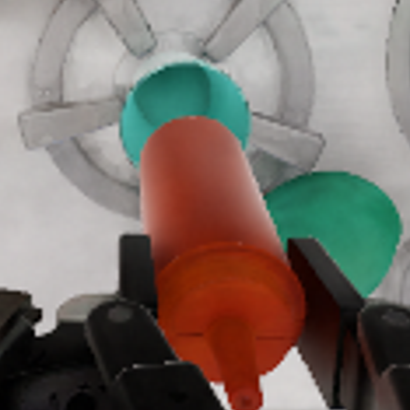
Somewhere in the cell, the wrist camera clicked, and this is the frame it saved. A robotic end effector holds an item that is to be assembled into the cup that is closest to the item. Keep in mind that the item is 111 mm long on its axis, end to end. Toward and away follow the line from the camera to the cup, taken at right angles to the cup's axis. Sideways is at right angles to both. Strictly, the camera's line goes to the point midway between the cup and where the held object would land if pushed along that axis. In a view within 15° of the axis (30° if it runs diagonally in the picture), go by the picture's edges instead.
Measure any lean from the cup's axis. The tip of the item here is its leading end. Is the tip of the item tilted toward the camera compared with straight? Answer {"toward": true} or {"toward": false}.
{"toward": true}

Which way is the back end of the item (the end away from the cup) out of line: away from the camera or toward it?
Away from the camera

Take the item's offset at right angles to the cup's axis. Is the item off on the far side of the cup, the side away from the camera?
Yes

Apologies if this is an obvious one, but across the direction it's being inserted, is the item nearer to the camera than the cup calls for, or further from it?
further

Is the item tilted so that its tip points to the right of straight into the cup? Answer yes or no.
yes

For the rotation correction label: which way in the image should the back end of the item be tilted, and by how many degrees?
Right, 2°

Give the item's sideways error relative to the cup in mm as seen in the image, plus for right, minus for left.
-2.5 mm

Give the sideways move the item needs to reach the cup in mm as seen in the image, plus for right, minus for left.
+2.5 mm
